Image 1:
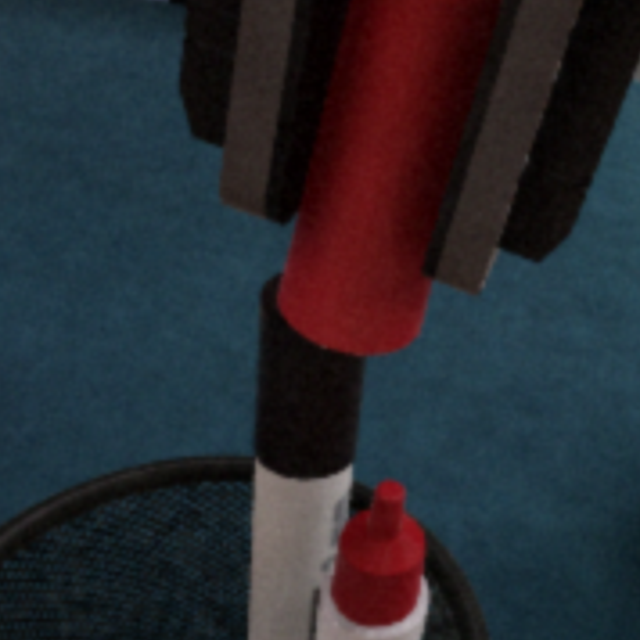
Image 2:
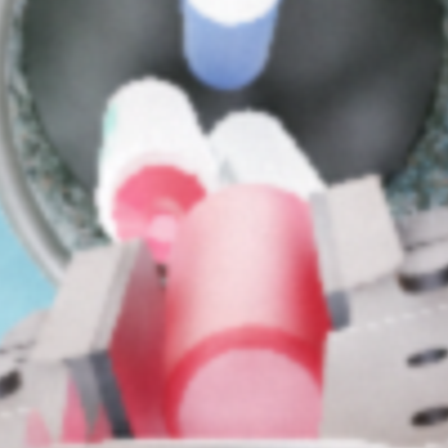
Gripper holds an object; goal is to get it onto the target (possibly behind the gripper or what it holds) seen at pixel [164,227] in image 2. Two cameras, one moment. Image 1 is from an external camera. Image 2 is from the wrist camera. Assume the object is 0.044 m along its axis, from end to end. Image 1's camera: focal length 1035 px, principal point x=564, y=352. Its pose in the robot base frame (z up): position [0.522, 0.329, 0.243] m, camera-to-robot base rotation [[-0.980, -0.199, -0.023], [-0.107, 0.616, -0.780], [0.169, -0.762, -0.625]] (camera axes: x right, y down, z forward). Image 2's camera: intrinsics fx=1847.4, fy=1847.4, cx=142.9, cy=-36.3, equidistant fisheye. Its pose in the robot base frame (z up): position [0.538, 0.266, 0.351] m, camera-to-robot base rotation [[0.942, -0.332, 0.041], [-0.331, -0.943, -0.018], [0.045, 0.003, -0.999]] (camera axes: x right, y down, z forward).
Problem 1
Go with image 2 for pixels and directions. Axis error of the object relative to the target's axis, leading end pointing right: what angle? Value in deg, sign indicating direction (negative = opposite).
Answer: 6

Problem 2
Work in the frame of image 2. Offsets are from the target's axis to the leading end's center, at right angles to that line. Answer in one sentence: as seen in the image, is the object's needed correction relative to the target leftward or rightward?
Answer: Its needed correction is leftward.

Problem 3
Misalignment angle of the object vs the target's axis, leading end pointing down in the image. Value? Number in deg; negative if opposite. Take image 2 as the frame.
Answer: -7

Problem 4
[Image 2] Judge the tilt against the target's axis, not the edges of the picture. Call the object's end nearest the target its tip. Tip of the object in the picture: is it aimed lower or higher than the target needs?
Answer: higher

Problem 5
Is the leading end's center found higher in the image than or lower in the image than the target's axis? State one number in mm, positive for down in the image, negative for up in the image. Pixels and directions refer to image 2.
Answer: -0.1
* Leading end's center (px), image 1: x=351, y=310
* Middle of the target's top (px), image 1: x=390, y=489
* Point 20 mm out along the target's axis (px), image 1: x=400, y=381
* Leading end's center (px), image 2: x=253, y=264
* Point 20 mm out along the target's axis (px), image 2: x=174, y=254
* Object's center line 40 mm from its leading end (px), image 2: x=251, y=398
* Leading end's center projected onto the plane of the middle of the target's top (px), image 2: x=229, y=226
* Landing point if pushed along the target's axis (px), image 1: x=343, y=466
